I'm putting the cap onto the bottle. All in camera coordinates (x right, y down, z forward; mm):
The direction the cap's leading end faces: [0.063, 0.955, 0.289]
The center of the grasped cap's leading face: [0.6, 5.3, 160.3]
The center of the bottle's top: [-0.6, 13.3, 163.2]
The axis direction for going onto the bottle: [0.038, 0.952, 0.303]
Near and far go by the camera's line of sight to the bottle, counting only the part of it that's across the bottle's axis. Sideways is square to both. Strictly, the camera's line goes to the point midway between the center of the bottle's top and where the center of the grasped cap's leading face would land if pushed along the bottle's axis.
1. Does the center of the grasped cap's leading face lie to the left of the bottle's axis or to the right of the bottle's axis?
Right
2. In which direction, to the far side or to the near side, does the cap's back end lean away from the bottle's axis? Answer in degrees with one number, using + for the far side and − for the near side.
1
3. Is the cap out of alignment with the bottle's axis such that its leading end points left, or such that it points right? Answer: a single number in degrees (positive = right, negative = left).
1
